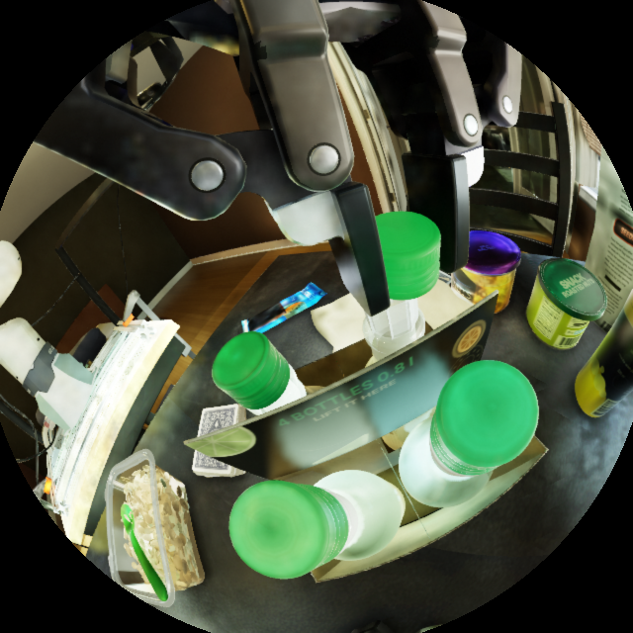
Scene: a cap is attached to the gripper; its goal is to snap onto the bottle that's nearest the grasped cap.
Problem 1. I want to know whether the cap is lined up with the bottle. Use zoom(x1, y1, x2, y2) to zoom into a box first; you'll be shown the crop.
zoom(330, 240, 480, 390)
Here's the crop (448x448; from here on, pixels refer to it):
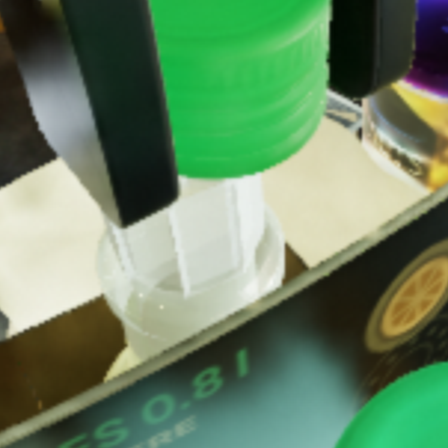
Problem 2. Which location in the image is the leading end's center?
(214, 101)
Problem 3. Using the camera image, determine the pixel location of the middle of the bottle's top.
(169, 150)
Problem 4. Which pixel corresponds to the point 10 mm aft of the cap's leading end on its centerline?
(208, 32)
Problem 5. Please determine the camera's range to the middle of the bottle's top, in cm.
8.0 cm
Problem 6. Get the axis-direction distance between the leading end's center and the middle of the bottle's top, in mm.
3.6 mm
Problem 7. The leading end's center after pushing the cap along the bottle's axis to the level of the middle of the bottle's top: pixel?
(217, 126)
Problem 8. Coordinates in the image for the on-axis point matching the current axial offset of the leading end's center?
(164, 125)
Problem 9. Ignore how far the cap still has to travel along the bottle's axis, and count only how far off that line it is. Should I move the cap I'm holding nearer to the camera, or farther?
I should move it nearer.
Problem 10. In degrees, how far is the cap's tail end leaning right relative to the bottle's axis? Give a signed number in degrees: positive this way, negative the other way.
4
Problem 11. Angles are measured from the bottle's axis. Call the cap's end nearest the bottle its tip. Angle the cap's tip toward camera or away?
toward
